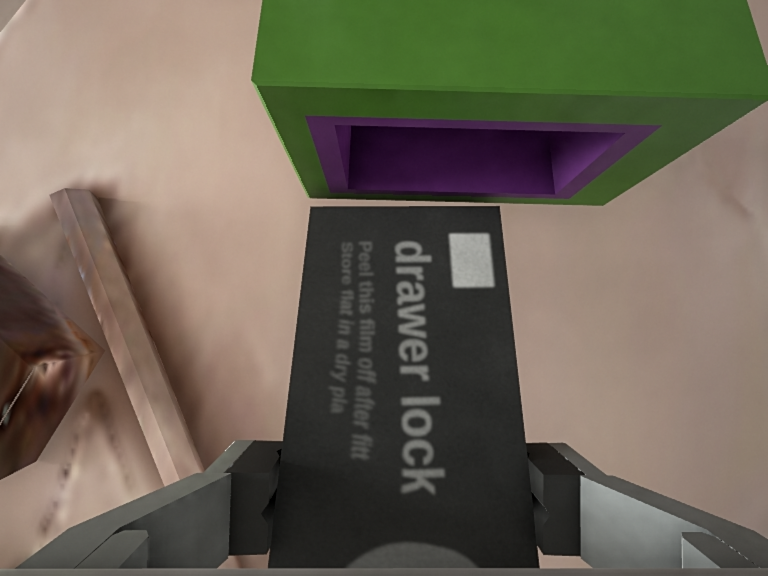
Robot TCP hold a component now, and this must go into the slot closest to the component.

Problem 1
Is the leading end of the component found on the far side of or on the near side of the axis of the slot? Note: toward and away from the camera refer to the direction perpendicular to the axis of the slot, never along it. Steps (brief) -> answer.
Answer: Leading end at (402, 218), slot at (463, 165)
Gap along the axis ≈ 4.5 mm
Pushed straight in, it lands at (402, 205)
Its miss has a component of 34.9 px to the far side
Scale that way ≈ 1.92 px/mm
Offset = 34.9 / 1.92 = 18.2 mm
Answer: Far side

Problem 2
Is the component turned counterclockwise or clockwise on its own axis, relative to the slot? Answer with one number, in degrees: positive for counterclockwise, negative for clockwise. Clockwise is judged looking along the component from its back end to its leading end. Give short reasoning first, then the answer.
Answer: Across its leading end, its midline runs from (317, 216) to (486, 220)
Matched to the slot, that would run from (318, 217) to (487, 219)
So it's rolled about 1° clockwise
Answer: -1

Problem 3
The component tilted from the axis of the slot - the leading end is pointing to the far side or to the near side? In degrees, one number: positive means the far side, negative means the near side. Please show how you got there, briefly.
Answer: Leading end at (402, 218)
50 mm back along its center line: (403, 383)
If it were straight, that would be at (401, 383)
The difference has a component of 0.8 px to the far side
At about 0.54 px/mm, that's 0.8 / 0.54 = 1.5 mm
Its back end leans asin(1.5 / 50) = 2° that way, so its leading end points to the near side
Answer: -2

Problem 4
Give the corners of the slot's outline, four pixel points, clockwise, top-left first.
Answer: (334, 124), (625, 132), (555, 194), (347, 189)

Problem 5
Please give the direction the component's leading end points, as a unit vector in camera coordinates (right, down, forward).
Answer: [0.01, -0.98, 0.18]

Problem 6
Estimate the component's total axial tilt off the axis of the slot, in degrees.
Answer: 2
